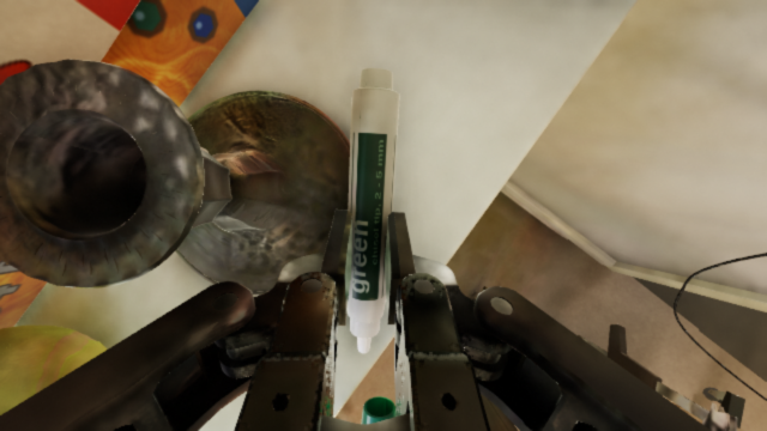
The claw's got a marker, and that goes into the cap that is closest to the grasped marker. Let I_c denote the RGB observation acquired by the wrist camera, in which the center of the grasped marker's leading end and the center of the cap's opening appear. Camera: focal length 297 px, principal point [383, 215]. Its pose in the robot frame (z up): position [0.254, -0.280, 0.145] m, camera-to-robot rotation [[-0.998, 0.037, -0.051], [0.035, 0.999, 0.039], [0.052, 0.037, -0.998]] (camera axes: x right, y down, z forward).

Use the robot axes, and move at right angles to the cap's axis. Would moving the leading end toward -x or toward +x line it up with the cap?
-x
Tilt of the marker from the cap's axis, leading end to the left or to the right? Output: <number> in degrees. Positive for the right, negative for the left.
-1.0
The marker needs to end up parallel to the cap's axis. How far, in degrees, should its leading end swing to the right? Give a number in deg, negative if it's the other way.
1.0
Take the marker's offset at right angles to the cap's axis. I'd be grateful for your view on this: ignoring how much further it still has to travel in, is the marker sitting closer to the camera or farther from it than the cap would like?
closer
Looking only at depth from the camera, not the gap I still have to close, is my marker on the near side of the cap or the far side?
It's on the near side.
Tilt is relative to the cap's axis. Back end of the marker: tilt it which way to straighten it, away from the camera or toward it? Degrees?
Away from the camera, 12.0°
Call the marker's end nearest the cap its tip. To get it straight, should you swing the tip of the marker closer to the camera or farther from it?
closer
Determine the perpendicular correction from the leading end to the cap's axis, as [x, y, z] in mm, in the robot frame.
[-8.3, 0.6, -5.4]
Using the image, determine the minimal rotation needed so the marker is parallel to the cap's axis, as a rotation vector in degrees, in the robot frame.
[12, -1, 1]
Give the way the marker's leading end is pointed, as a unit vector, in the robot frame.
[0.08, 0.97, -0.21]
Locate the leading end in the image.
[363, 353]
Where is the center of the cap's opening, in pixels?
[379, 406]
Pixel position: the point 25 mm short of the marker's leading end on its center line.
[366, 302]
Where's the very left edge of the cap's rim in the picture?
[365, 406]
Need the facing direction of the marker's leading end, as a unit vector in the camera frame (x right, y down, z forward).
[-0.06, 0.97, 0.24]
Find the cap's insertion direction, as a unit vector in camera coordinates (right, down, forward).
[-0.04, 1.00, 0.04]
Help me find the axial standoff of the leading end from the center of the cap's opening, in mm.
28.0
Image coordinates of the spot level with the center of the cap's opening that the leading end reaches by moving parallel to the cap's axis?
[361, 414]
